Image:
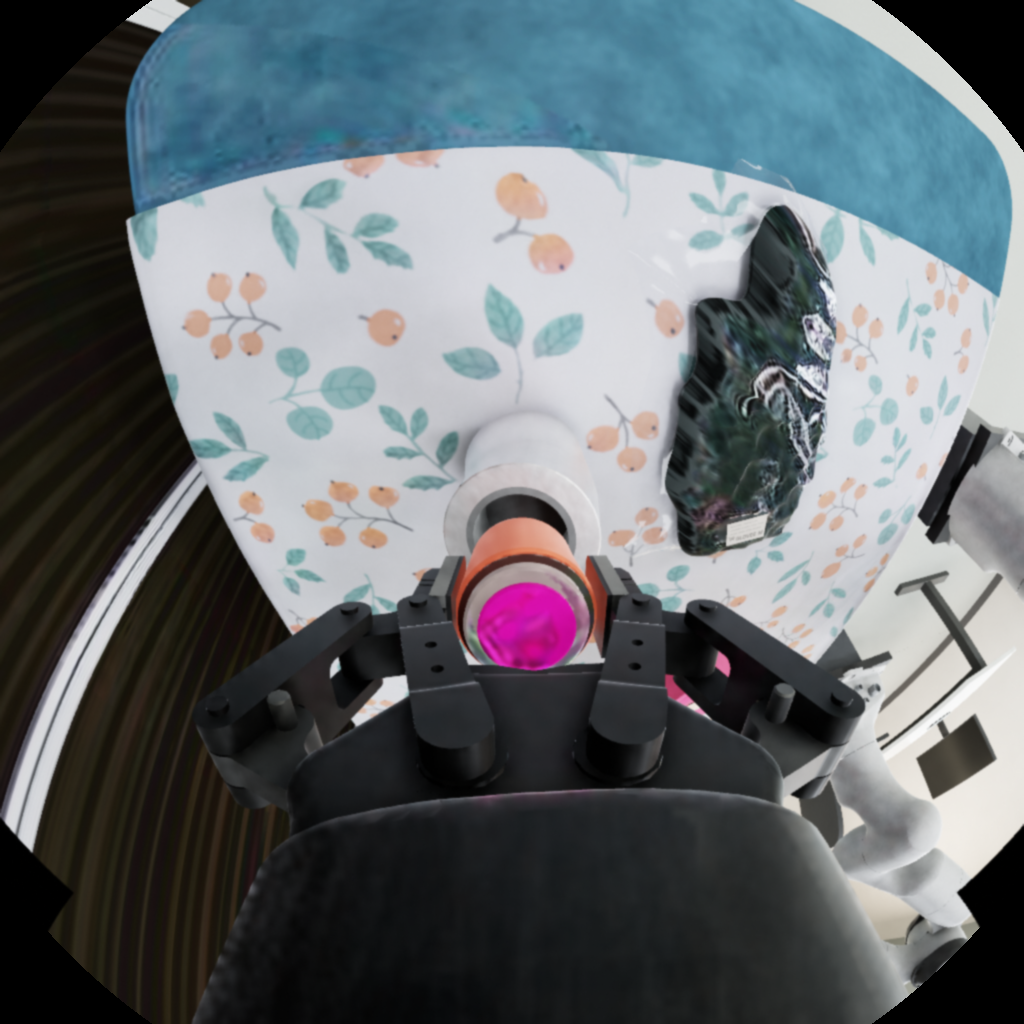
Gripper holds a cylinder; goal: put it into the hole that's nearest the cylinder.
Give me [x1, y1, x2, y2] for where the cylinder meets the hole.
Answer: [440, 440, 730, 730]
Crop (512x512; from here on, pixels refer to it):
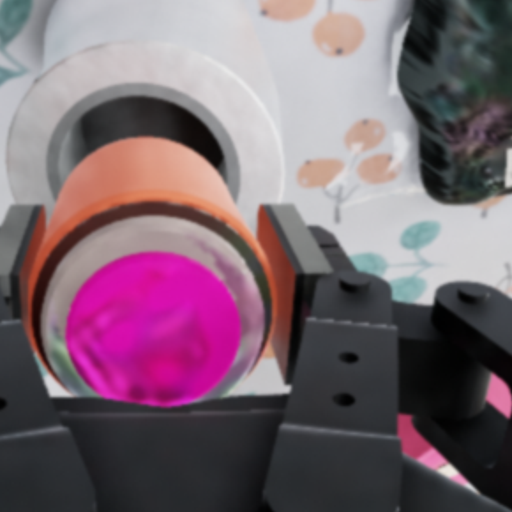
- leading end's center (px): (145, 227)
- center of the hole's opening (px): (142, 176)
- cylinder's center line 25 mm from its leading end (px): (146, 264)
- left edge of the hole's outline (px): (58, 154)
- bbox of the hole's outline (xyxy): [59, 95, 227, 248]
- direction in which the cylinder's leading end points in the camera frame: [0.01, -0.18, 0.98]
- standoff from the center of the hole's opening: 32.0 mm
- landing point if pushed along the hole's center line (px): (159, 167)
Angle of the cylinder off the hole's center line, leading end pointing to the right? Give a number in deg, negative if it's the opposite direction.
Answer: -5
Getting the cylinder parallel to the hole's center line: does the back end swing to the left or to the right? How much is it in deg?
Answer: left, 5°
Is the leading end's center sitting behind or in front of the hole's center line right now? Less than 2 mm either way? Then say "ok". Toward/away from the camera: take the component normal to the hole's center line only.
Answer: in front
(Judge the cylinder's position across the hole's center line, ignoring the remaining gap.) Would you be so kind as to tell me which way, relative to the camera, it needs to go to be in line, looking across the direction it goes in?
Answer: Away from the camera
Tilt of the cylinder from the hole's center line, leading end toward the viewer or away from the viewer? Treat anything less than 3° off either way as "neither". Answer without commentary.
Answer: away
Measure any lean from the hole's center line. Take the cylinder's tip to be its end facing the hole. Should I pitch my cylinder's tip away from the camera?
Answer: No.
